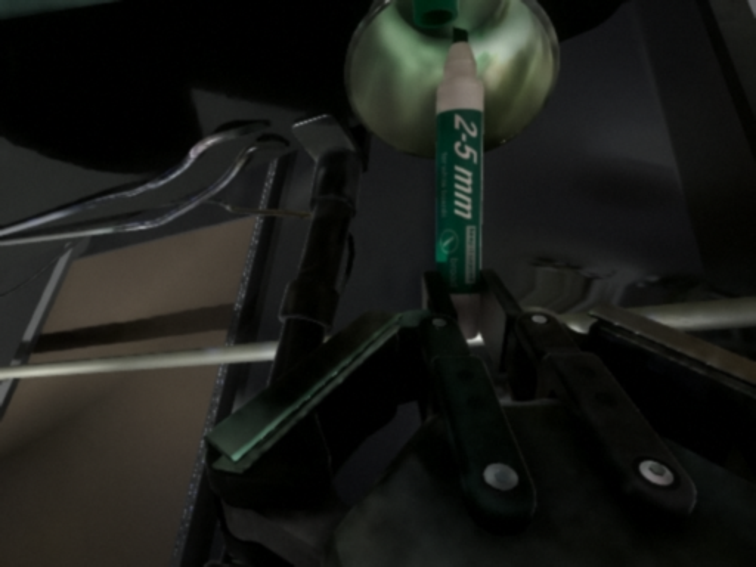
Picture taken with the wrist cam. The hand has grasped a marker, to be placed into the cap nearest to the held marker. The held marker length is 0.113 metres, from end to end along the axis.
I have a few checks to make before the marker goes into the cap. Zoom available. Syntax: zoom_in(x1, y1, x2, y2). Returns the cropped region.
zoom_in(390, 0, 540, 150)
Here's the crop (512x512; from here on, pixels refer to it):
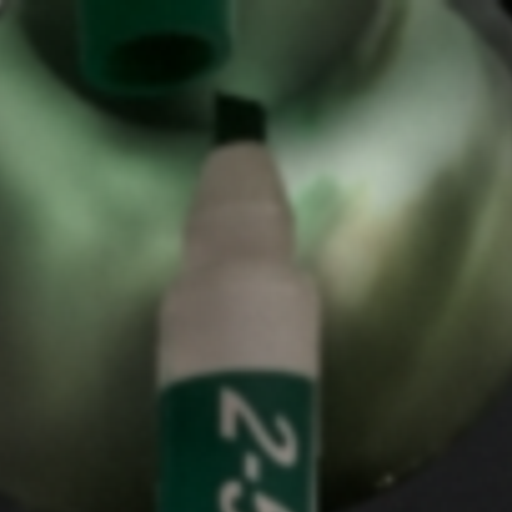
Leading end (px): [234, 92]
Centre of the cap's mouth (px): [156, 61]
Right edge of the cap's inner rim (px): [215, 52]
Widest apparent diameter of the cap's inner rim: 116 px
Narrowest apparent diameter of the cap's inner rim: 53 px
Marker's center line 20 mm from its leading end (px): [232, 289]
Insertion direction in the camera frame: [-0.06, -0.99, -0.11]
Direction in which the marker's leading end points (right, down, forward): [-0.01, -0.99, -0.10]
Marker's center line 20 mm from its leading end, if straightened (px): [242, 289]
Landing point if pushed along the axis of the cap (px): [232, 37]
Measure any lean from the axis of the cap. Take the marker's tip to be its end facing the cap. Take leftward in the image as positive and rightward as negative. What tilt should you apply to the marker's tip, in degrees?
3°
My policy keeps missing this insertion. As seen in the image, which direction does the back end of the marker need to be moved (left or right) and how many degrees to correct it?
Right, 3 degrees
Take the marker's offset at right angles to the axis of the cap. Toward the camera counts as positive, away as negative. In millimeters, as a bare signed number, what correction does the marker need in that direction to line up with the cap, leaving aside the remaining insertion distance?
-3.0
